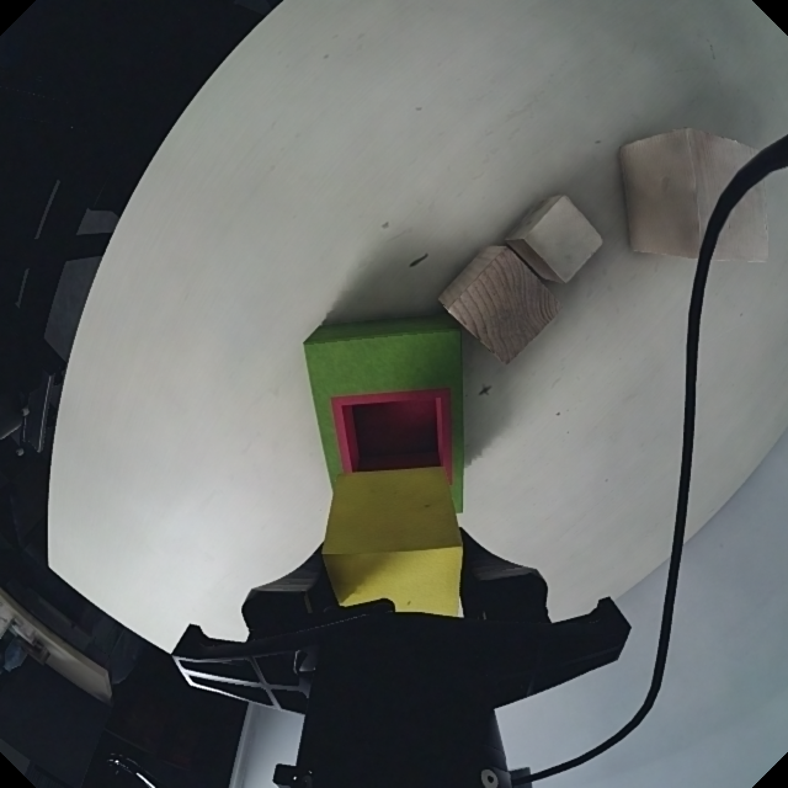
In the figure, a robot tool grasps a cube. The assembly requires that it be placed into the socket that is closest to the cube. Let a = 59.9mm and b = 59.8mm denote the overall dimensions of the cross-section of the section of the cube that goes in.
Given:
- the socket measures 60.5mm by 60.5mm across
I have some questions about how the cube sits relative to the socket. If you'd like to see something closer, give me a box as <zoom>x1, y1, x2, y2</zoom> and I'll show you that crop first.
<zoom>230, 340, 510, 620</zoom>
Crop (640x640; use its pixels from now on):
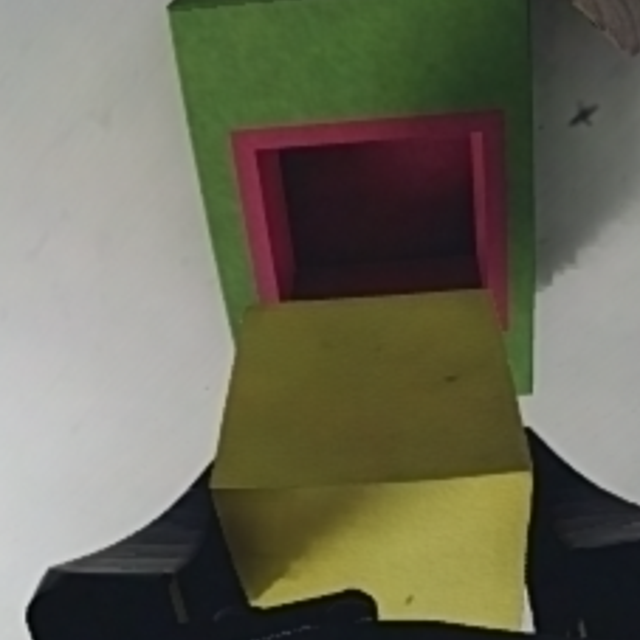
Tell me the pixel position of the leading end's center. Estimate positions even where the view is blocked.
x=375, y=389
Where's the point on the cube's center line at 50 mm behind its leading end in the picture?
x=380, y=539
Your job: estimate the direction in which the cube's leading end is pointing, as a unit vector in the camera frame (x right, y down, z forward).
[-0.02, -0.39, 0.92]
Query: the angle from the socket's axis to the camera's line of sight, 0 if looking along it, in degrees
31°
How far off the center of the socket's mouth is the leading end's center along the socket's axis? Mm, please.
35.4 mm
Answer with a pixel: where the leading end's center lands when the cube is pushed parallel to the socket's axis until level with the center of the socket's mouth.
x=376, y=311
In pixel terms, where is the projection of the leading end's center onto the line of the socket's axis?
x=376, y=313
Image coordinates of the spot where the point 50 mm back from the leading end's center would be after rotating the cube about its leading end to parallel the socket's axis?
x=374, y=539
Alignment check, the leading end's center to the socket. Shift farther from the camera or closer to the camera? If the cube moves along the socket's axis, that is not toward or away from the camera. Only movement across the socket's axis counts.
Closer
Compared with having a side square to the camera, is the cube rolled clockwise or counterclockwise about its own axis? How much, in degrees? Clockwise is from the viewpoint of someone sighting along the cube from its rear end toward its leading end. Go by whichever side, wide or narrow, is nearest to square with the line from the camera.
Counterclockwise, 3°
